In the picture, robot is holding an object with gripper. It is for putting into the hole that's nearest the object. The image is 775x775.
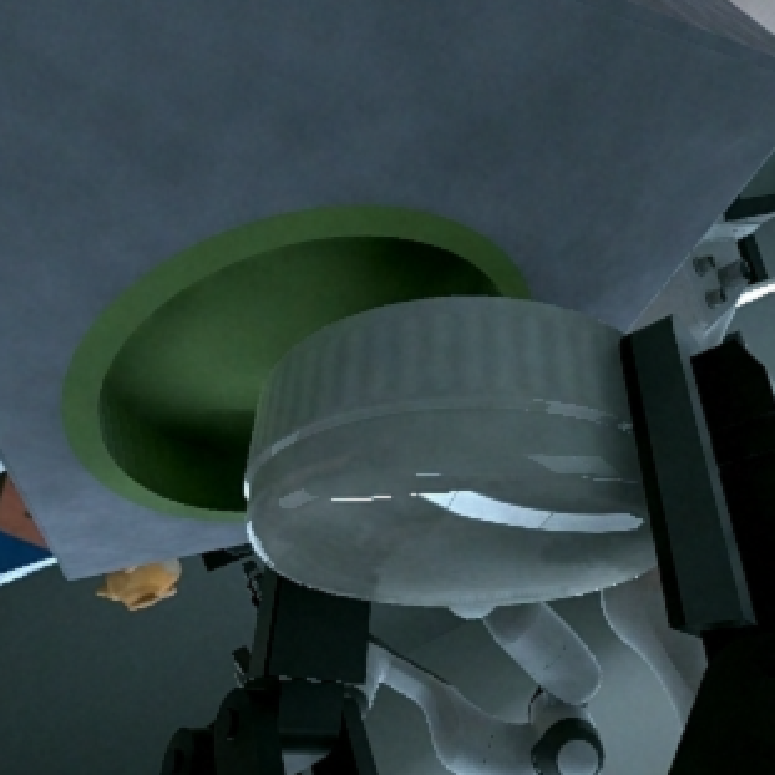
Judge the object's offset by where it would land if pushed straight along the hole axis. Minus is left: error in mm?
20 mm

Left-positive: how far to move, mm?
20 mm

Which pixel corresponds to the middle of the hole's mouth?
(333, 410)

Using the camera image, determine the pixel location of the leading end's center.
(461, 435)

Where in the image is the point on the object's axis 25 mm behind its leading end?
(464, 571)

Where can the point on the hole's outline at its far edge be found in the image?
(380, 484)

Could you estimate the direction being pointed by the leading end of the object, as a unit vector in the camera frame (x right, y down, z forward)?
[-0.01, -0.89, 0.45]

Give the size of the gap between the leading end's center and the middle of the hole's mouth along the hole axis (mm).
15 mm

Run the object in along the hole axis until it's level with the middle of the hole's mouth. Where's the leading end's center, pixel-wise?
(432, 374)

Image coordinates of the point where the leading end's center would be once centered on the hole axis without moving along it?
(357, 474)
